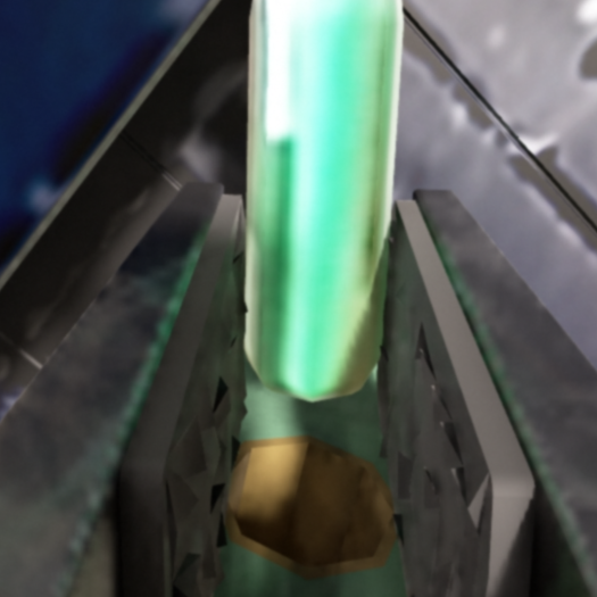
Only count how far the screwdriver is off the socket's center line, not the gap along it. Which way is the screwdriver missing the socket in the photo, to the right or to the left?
It's missing it to the left.
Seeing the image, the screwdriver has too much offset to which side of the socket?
The left
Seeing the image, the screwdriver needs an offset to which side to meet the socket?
The right
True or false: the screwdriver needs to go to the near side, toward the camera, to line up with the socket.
True
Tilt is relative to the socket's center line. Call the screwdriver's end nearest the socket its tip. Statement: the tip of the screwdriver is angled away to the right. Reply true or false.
true
